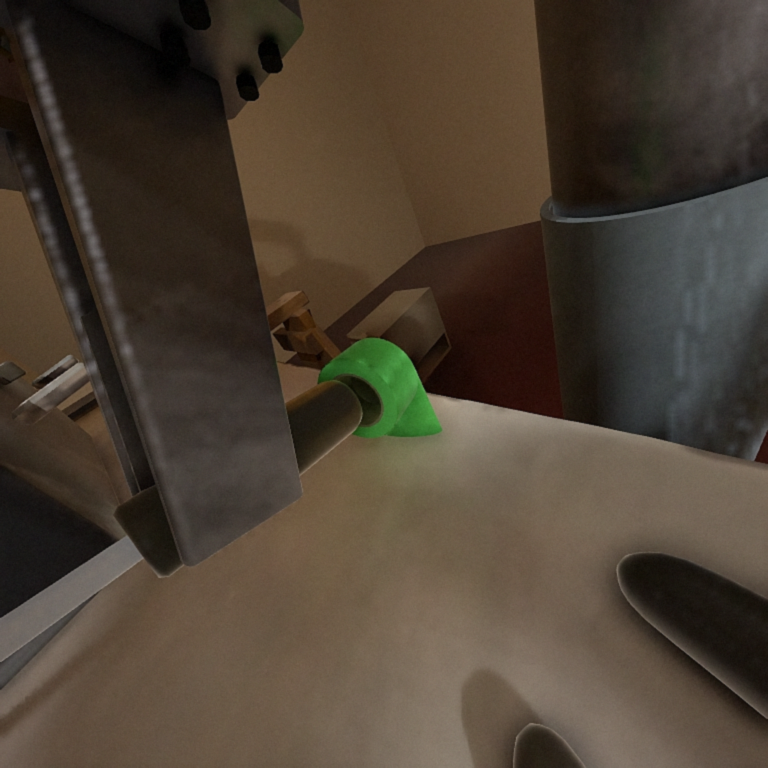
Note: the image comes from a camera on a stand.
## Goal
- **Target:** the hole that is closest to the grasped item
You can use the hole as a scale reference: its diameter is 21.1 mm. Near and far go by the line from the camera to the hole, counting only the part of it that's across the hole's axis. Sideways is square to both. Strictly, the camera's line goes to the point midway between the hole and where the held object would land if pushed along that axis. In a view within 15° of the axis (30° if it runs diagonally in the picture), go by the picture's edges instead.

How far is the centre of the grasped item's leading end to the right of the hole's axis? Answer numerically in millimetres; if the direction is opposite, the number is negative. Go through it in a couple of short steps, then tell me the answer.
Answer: Leading end at (345, 401), hole at (355, 401)
Gap along the axis ≈ 3.2 mm
Pushed straight in, it lands at (349, 396)
Its miss has a component of 7.0 px left
Scale that way ≈ 2.74 px/mm
Offset = 7.0 / 2.74 = 2.6 mm
So: -2.6

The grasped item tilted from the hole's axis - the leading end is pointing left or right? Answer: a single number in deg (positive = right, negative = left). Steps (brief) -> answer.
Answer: Leading end at (345, 401)
50 mm back along its center line: (207, 496)
If it were straight, that would be at (231, 513)
The difference has a component of 29.9 px left
At about 4.28 px/mm, that's 29.9 / 4.28 = 7.0 mm
Its rear end leans asin(7.0 / 50) = 8° that way, so its leading end points right
So: 8

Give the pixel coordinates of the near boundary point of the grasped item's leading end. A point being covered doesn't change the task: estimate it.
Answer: (356, 389)

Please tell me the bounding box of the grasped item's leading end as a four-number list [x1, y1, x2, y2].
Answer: [327, 379, 364, 422]

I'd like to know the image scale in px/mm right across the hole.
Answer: 2.7

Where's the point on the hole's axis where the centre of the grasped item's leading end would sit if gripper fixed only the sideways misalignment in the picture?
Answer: (350, 405)

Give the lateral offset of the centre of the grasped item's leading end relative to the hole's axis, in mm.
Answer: 2.6
